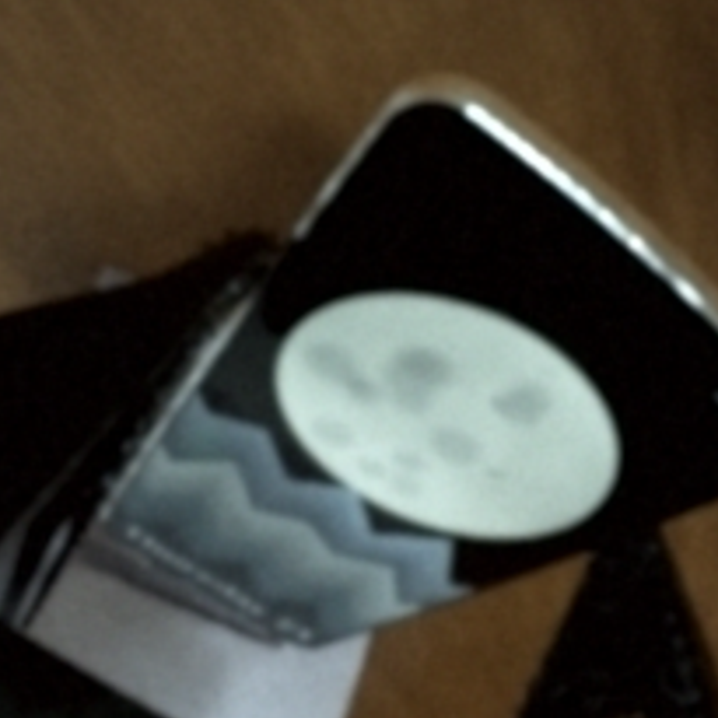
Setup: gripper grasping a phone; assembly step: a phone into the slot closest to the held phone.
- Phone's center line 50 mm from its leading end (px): (278, 534)

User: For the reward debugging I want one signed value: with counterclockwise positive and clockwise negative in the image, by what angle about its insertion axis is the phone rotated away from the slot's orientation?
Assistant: -6°

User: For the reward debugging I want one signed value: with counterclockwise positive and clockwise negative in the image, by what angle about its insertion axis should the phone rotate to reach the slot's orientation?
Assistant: 6°

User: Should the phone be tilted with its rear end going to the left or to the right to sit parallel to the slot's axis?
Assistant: Left

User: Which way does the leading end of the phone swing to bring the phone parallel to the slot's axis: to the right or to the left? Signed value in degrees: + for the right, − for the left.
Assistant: 2

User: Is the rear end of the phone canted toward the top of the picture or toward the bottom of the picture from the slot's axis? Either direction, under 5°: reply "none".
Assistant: none
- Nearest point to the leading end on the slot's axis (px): (214, 577)
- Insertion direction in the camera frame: [-0.35, 0.26, 0.90]
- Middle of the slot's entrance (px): (185, 595)
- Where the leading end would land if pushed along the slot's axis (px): (180, 600)
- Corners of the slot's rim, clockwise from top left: (87, 535), (288, 627), (280, 652), (76, 560)
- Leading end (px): (208, 582)
